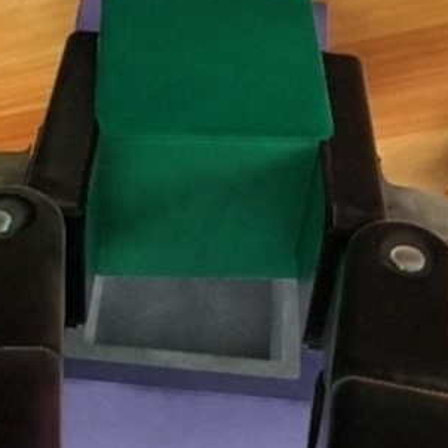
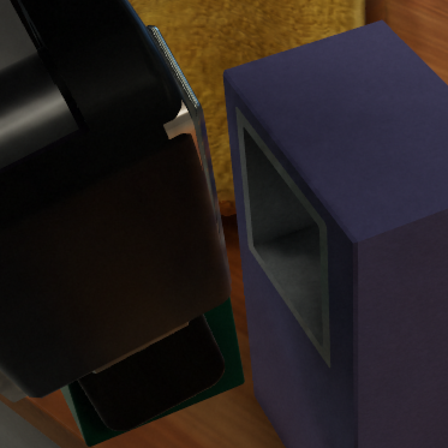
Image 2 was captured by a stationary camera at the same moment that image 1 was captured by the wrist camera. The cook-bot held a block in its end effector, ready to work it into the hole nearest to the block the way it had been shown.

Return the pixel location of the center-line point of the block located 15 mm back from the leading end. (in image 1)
[203, 129]
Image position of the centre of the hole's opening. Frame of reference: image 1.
[189, 270]
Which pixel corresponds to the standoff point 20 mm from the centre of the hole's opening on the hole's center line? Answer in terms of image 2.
[178, 275]
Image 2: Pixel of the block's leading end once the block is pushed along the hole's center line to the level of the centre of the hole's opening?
[283, 244]
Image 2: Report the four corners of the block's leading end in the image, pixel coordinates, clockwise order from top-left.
[159, 165], [224, 256], [246, 384], [184, 289]
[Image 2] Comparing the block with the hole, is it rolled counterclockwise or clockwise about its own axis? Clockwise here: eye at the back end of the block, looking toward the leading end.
counterclockwise
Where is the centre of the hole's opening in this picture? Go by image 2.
[283, 237]
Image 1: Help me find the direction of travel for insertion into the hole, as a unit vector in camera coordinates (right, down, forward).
[-0.06, 0.68, 0.73]
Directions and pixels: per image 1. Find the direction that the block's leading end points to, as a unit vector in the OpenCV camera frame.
[-0.06, 0.70, 0.72]
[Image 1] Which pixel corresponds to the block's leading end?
[197, 199]
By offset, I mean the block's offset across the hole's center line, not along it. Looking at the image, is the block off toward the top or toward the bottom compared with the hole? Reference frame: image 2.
It's off toward the bottom of the image.
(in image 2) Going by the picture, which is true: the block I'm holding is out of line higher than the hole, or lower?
lower
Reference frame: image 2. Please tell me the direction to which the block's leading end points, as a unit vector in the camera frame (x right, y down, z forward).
[0.90, -0.35, 0.26]
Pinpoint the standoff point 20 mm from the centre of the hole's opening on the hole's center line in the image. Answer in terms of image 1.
[197, 189]
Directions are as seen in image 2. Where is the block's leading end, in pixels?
[202, 274]
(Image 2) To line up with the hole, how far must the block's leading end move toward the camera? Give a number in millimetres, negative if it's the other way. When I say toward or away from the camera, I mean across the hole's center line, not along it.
1.3
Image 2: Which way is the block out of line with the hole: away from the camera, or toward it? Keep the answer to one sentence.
It is out of line away from the camera.
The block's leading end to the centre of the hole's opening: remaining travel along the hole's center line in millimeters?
15.7 mm
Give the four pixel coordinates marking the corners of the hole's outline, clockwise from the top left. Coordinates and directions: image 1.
[108, 189], [284, 206], [281, 361], [82, 342]
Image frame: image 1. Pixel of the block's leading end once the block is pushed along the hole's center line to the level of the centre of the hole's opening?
[190, 261]
